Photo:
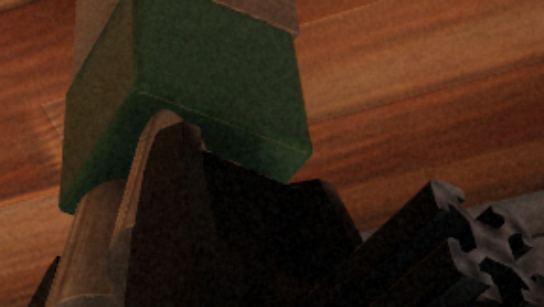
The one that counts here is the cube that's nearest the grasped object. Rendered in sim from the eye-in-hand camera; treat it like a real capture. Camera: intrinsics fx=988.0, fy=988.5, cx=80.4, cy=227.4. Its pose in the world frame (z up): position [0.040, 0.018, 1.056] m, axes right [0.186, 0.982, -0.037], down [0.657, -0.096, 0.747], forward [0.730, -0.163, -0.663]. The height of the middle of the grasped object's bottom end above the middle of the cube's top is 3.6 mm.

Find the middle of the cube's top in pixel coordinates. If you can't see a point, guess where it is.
(181, 184)
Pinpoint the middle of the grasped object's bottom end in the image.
(183, 200)
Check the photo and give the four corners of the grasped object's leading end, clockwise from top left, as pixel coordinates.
(162, 103), (302, 193), (201, 284), (72, 207)
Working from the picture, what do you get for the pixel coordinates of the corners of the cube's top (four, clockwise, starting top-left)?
(136, 85), (318, 153), (218, 266), (54, 214)
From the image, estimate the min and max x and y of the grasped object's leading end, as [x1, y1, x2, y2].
[72, 103, 302, 284]
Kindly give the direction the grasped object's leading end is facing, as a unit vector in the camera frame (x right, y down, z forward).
[0.21, -0.66, 0.72]
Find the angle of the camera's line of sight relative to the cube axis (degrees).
46
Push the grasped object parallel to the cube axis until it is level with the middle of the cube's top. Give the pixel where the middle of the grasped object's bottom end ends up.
(182, 182)
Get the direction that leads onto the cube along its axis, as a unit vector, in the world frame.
[0.00, 0.00, -1.00]
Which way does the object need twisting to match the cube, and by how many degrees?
Counterclockwise, 6°
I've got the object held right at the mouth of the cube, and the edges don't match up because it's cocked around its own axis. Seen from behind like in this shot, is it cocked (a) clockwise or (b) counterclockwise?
a
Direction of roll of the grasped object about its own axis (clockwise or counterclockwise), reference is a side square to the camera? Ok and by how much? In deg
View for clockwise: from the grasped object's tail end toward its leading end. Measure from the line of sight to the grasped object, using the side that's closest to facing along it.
26 degrees clockwise
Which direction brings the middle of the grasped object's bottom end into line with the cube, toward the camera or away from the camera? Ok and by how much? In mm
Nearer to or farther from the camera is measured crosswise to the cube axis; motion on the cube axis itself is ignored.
0.4 mm away
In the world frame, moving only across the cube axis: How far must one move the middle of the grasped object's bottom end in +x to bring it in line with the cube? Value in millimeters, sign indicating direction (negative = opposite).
0.4
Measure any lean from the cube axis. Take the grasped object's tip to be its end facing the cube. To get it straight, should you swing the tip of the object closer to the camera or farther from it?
closer
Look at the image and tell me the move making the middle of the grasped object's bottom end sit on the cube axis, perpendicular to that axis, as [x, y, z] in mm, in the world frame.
[0.4, -0.2, 0.0]
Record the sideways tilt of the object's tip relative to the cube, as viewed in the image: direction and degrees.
Right, 9°
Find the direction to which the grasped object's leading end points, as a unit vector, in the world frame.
[0.13, 0.15, -0.98]
